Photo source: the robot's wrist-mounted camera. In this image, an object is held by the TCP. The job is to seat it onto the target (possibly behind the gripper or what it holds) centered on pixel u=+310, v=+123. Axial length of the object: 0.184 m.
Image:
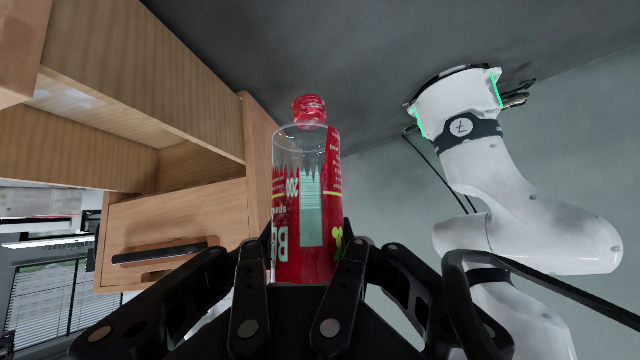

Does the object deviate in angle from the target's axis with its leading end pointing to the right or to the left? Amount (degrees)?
Right, 6 degrees

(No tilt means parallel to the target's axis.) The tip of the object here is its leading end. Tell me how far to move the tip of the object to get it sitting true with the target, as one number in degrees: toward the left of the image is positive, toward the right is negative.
6°
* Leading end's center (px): (306, 134)
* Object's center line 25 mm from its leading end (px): (306, 164)
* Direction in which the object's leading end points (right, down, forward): [-0.03, -0.97, 0.23]
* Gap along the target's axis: 11.1 mm
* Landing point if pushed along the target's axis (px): (304, 122)
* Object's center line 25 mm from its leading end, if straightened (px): (310, 163)
